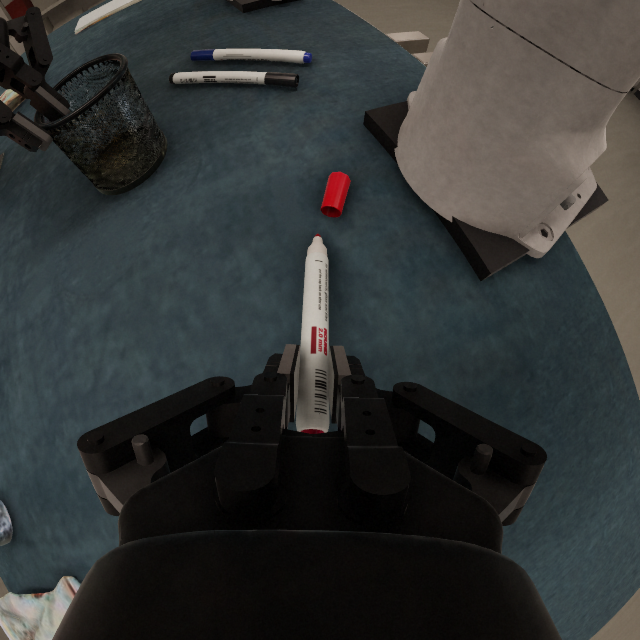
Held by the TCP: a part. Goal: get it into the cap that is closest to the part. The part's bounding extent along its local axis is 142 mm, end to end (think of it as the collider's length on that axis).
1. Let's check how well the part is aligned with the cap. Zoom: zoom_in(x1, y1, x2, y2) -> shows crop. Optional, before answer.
zoom_in(280, 190, 380, 290)
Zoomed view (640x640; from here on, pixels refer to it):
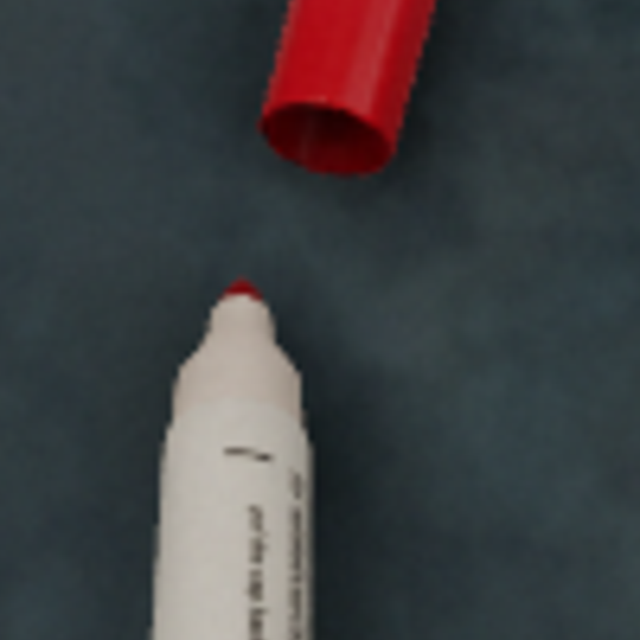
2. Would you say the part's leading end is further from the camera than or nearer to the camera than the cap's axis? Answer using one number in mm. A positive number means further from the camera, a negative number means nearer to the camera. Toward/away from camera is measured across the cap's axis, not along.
2.9
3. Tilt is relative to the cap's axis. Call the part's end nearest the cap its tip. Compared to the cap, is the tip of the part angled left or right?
Left.
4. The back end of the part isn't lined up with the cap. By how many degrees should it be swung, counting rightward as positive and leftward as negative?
-8.7°
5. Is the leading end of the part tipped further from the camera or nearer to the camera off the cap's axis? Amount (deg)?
23.4 degrees further
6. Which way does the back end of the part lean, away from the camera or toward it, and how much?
Toward the camera, 23.4 degrees.
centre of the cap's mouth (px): [325, 139]
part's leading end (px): [241, 283]
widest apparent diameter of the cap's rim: 120 px
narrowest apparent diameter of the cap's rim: 63 px
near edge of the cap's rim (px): [334, 108]
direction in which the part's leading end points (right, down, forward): [0.01, -0.82, 0.58]
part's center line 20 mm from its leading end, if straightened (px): [197, 446]
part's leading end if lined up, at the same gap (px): [287, 283]
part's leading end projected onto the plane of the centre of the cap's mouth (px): [280, 141]
